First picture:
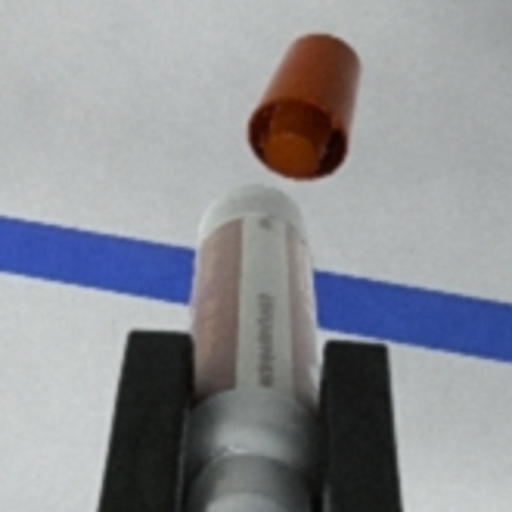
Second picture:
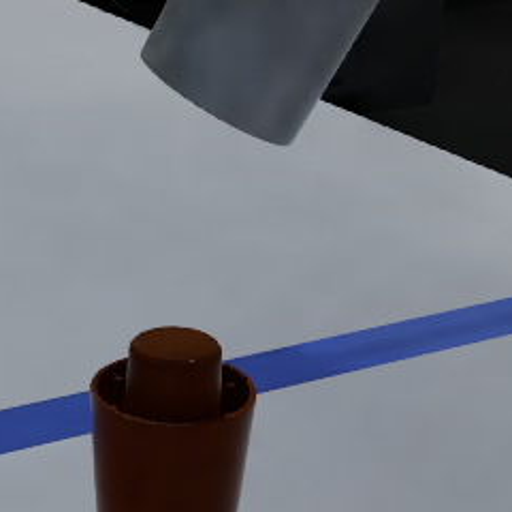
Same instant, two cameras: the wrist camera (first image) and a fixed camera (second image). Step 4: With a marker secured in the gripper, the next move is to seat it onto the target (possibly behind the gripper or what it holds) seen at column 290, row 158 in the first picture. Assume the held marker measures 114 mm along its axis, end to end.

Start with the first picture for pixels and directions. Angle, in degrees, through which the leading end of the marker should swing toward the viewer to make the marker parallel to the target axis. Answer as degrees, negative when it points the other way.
27
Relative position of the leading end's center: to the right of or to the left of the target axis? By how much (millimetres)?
1.3 mm left
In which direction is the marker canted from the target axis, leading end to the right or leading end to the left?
Left
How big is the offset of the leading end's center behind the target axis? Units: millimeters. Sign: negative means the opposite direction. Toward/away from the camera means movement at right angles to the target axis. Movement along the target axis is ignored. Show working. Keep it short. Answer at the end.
The first picture: leading end at (254,237), target at (290,158)
The second picture: leading end at (215,99), target at (175,342)
Let g be the gap along the axis, d the offset away from the first picture's camera, and s the offset to the right in the first picture
s ≈ -1.3 mm
In the first picture it looks 13.7 mm out along the axis: 0.64 g + 0.77 d = 13.7
In the second picture it looks 24.0 mm out along the axis: 0.91 g - 0.13 d - 0.39 s = 24.0
Solving: g = 25.3 mm, d = -3.3 mm
So: -3.3
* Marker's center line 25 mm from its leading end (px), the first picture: (253,289)
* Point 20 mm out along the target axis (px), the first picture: (264,233)
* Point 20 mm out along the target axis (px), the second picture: (185,157)
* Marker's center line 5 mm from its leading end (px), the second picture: (241,53)
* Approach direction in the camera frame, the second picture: [-0.02, 0.86, 0.51]
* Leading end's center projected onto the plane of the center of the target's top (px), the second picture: (200,334)
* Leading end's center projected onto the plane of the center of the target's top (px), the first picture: (288,141)
